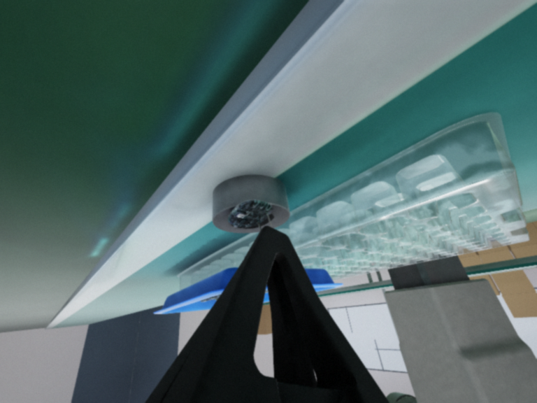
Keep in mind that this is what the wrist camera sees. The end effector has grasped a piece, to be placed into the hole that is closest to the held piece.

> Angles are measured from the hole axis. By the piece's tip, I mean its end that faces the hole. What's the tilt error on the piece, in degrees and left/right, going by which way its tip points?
4.9° left
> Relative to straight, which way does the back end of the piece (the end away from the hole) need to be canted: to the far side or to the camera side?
Far side
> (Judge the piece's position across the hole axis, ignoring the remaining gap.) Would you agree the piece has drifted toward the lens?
Yes
